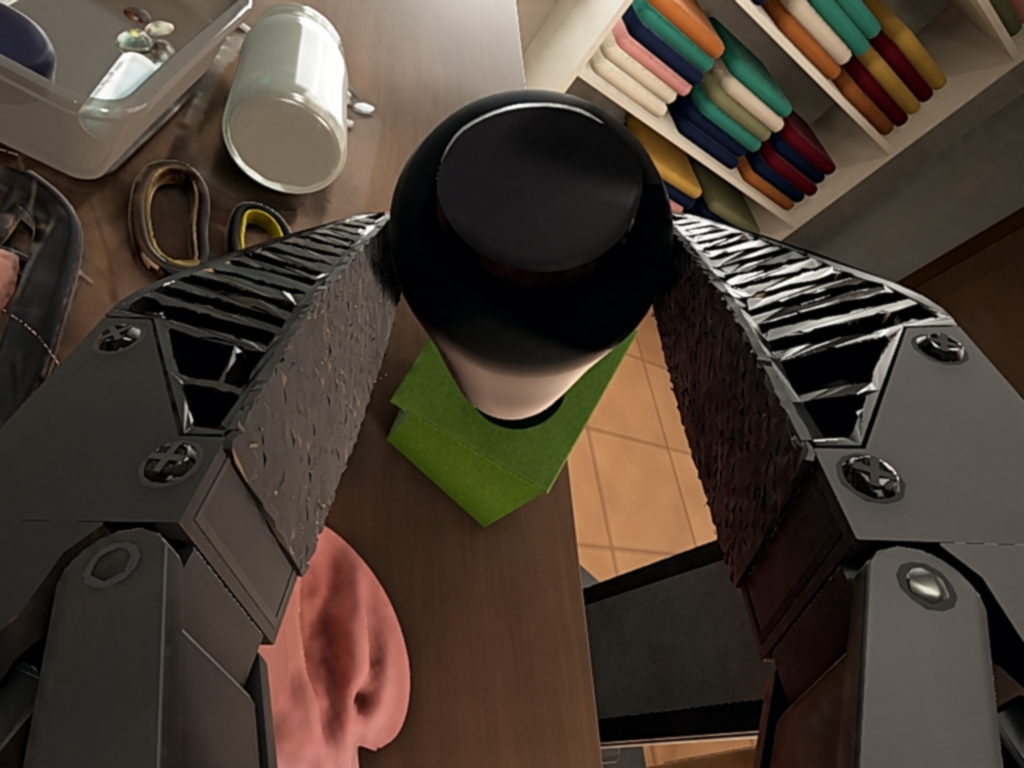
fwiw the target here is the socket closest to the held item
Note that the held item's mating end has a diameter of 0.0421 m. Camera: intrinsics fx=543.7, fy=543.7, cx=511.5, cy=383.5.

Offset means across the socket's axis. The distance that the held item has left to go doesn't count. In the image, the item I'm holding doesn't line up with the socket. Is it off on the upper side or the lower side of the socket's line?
lower
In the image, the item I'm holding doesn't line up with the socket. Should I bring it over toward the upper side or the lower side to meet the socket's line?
upper
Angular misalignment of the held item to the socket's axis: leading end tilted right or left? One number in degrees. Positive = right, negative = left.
-3
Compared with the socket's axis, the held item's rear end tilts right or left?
Right
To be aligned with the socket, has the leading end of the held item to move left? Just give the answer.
No
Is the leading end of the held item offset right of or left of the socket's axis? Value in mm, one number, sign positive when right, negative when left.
-3
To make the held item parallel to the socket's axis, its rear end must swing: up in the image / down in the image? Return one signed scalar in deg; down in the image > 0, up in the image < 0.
1
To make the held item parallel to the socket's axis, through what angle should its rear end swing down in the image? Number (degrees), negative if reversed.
1
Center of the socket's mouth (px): (517, 378)
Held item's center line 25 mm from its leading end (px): (512, 356)
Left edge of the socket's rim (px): (466, 378)
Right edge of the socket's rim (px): (568, 378)
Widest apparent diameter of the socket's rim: 102 px
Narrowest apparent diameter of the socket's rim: 100 px
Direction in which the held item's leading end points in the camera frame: [-0.04, 0.19, 0.98]
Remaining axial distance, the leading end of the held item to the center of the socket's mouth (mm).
Hard to tell from nearly end-on: about 4 to 28 mm. A side view would help.
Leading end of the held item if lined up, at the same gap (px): (516, 367)
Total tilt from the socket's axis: 3°
